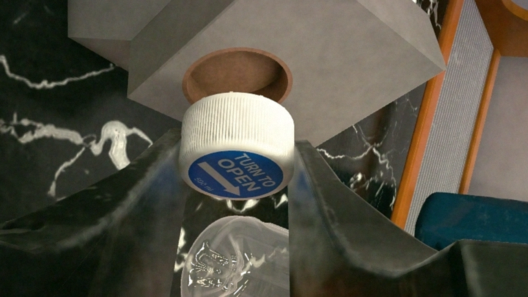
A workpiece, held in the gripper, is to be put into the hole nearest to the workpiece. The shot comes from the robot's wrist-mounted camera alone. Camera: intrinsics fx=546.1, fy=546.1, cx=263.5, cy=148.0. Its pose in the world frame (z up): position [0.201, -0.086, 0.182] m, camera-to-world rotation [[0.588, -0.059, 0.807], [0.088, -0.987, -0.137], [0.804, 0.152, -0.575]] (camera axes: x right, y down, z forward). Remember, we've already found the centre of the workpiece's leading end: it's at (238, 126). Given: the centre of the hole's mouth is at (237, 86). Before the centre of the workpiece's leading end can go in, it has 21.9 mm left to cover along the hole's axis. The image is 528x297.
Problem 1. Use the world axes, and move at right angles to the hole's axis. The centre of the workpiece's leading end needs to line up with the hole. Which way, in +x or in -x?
+x
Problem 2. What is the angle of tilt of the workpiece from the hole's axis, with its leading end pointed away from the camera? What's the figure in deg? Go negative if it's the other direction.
0
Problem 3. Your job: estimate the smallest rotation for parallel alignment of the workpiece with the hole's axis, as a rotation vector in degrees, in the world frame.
[-4, 4, 2]
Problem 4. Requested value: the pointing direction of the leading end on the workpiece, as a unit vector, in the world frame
[0.50, 0.76, -0.43]
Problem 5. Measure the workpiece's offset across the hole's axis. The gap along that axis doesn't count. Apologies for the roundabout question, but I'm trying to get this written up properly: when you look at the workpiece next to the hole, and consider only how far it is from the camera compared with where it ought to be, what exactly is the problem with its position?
It's too close to the camera
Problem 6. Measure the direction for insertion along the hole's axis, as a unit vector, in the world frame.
[0.44, 0.74, -0.51]
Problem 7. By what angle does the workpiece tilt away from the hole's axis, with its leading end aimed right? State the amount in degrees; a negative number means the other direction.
6
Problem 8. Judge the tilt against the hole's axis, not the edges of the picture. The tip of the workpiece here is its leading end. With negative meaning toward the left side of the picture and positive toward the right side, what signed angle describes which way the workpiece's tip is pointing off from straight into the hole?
+6°
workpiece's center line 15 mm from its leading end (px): (236, 173)
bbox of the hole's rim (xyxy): [187, 51, 288, 116]
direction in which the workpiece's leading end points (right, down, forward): [0.02, -0.84, 0.54]
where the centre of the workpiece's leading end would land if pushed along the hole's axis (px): (234, 65)
